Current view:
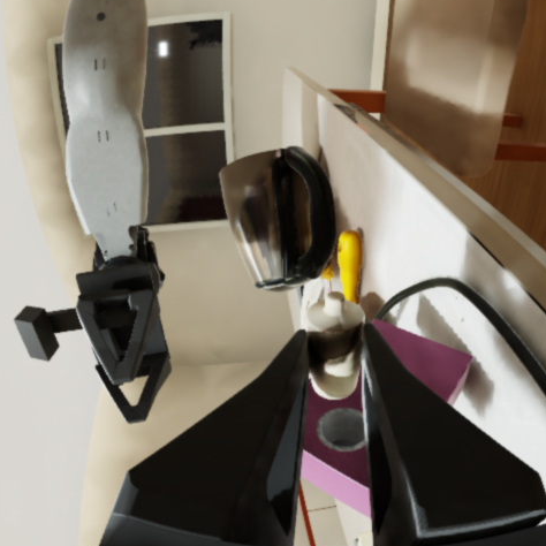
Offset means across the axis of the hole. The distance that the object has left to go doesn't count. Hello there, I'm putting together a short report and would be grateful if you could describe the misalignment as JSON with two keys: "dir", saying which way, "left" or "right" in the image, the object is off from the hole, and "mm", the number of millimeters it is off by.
{"dir": "left", "mm": 4.5}

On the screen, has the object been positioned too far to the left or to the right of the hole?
It has been positioned too far to the left.

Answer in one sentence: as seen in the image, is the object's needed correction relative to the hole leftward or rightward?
Its needed correction is rightward.

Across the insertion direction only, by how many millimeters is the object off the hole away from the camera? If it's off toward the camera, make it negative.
-2.0 mm

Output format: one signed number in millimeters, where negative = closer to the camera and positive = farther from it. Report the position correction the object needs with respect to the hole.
2.0

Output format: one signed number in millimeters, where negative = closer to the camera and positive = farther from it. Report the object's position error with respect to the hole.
-2.0
